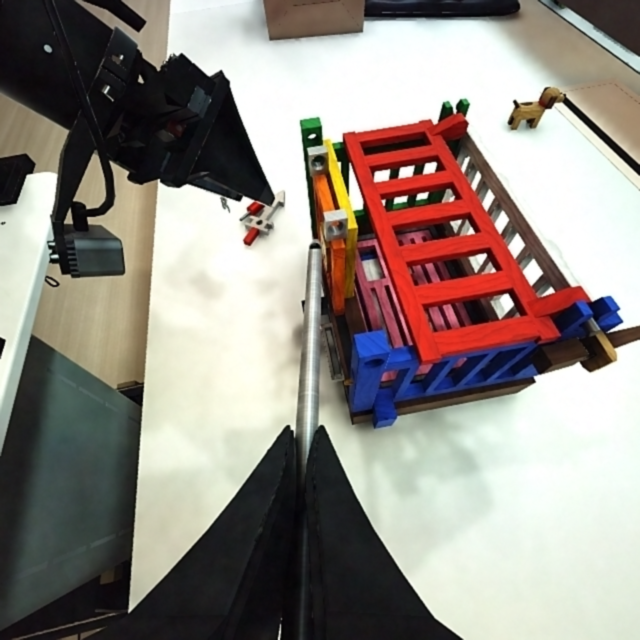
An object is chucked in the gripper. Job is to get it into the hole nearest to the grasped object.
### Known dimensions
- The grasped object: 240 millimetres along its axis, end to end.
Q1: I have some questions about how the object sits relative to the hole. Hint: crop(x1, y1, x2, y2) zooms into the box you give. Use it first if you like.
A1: crop(260, 190, 360, 290)
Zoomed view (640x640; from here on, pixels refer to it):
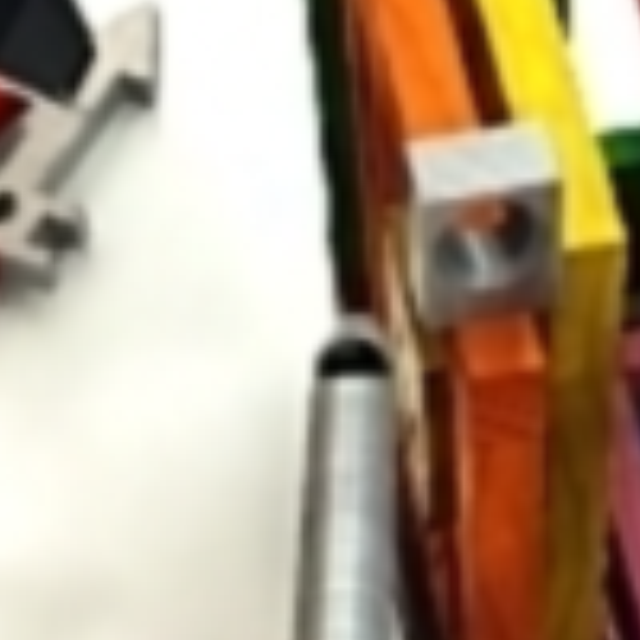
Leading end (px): [356, 332]
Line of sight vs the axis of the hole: 46°
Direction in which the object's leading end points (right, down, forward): [0.02, -0.72, 0.69]
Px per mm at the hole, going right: 10.6
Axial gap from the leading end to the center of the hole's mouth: 6 mm
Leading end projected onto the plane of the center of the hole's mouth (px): [346, 287]
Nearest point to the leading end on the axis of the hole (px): [504, 290]
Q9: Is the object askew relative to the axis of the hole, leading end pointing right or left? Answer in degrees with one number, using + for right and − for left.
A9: 7
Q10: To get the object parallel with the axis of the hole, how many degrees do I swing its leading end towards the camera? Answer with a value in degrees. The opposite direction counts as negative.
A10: 16
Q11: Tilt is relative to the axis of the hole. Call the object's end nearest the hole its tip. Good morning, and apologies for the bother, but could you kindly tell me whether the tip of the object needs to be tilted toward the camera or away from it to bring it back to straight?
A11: Toward
